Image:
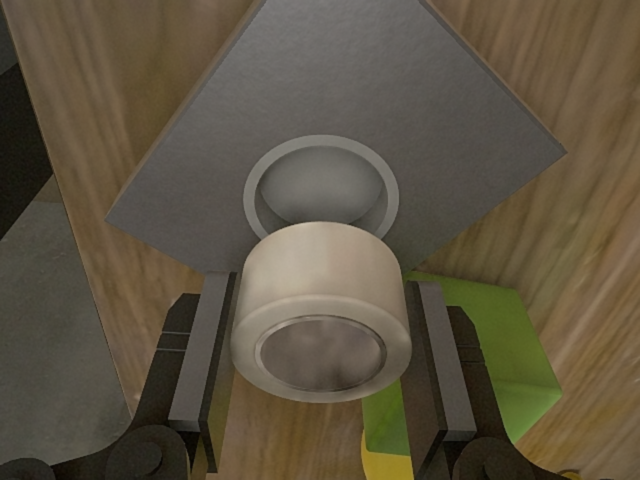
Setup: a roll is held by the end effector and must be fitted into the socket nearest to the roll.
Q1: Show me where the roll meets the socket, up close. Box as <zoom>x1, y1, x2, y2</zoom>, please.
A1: <zoom>130, 70, 470, 410</zoom>
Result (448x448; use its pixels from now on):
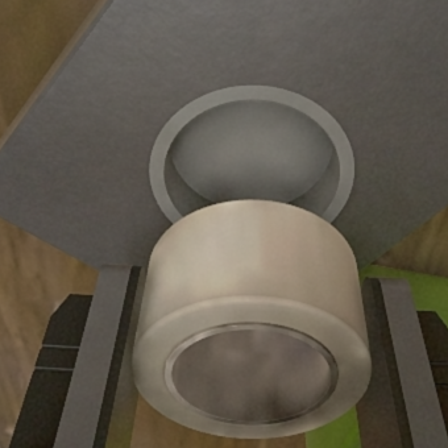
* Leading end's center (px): (252,276)
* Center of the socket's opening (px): (252,178)
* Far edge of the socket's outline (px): (253,243)
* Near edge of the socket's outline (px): (250,99)
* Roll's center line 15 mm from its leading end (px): (251,340)
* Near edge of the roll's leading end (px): (251,197)
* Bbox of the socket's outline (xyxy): [163, 100, 340, 243]
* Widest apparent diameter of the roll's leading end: 208 px
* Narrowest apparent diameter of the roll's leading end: 142 px
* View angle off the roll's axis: 47°
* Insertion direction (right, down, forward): [-0.01, -0.64, 0.77]
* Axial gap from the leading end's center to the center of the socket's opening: 33 mm
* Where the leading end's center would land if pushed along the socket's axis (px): (251,175)
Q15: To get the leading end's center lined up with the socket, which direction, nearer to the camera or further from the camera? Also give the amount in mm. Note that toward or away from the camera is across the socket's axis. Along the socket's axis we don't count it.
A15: Further, 1 mm
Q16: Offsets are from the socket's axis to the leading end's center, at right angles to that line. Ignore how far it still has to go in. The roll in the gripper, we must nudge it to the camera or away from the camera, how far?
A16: Away from the camera, 1 mm.
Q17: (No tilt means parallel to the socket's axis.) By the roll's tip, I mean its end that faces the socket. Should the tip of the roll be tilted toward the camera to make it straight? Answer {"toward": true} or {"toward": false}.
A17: {"toward": false}
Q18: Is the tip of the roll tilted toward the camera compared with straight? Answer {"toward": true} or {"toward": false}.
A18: {"toward": true}
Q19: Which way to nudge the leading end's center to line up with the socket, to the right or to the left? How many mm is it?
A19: 0 mm
